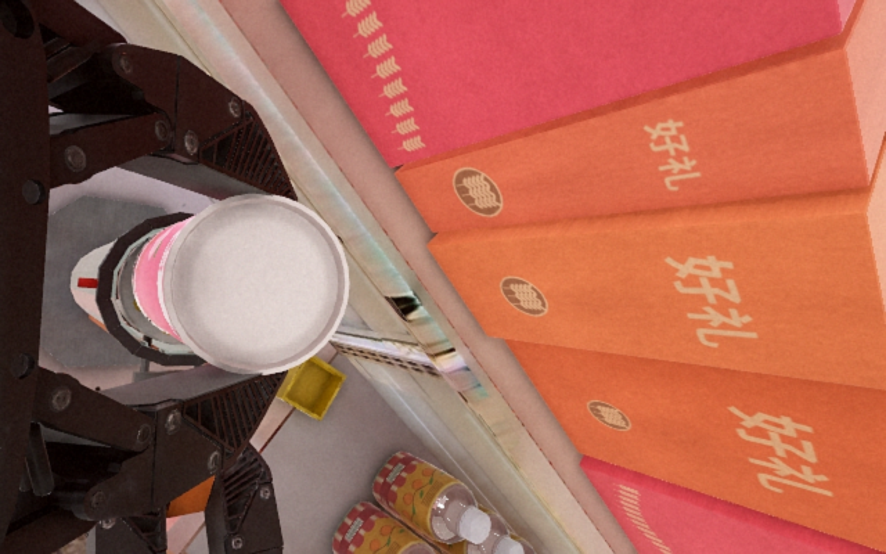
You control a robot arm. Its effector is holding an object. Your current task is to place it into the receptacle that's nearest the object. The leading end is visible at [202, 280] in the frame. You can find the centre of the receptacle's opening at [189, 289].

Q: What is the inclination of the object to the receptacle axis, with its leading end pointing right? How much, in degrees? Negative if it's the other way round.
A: 3
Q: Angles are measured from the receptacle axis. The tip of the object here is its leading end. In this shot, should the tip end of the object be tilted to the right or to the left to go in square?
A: It should be tilted to the left.
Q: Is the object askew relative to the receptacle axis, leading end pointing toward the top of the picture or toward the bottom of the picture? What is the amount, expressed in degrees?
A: 0°
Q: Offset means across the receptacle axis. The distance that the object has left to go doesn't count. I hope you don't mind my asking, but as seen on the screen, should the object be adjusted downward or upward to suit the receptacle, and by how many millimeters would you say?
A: Downward, 5.0 mm
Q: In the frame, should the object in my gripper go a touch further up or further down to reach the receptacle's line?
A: down
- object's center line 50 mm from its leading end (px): [226, 281]
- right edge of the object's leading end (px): [263, 279]
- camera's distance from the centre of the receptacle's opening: 28.5 cm
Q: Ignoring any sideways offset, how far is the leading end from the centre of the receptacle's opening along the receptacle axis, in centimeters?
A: Unclear from nearly end-on: about 0.00 to 2.40 cm. A side view would help.
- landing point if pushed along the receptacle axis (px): [200, 279]
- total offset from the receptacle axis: 0.71 cm
